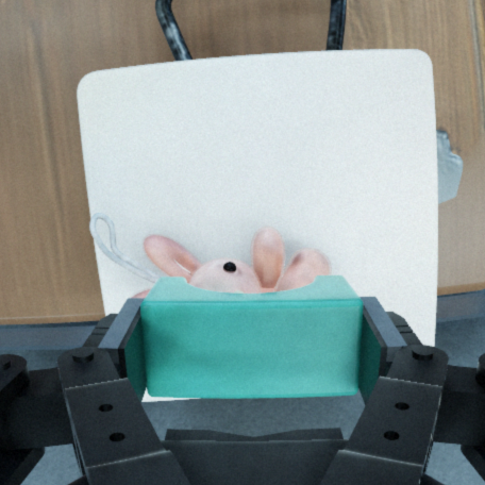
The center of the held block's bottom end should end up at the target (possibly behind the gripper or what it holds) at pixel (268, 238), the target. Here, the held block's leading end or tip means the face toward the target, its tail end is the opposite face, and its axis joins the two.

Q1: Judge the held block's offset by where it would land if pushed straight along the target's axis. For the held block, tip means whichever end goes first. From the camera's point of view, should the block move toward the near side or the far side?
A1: Toward the near side.
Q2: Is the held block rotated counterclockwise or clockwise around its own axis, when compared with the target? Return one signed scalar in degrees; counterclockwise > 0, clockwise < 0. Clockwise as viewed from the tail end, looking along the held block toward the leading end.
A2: -4
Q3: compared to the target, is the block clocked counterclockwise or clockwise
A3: clockwise
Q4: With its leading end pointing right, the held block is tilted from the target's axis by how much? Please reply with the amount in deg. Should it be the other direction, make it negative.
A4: 0
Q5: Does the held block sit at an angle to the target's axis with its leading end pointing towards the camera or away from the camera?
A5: Away
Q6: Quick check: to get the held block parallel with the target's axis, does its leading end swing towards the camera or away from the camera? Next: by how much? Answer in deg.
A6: Towards, 3°
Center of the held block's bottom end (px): [251, 318]
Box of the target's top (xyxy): [74, 47, 433, 403]
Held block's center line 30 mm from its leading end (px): [252, 353]
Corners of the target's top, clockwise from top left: [74, 74], [431, 47], [433, 379], [121, 403]
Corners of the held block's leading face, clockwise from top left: [157, 275], [344, 273], [340, 357], [162, 359]
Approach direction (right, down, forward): [0.02, -0.21, 0.98]
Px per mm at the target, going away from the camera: 2.4
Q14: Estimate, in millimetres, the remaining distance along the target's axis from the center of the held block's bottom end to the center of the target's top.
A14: Can't tell exactly when looking along the axis: roughly 38 to 60 mm. A look from the side would settle it.
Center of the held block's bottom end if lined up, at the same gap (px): [275, 275]
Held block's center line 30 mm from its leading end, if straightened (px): [252, 359]
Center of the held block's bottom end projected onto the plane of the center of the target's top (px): [250, 272]
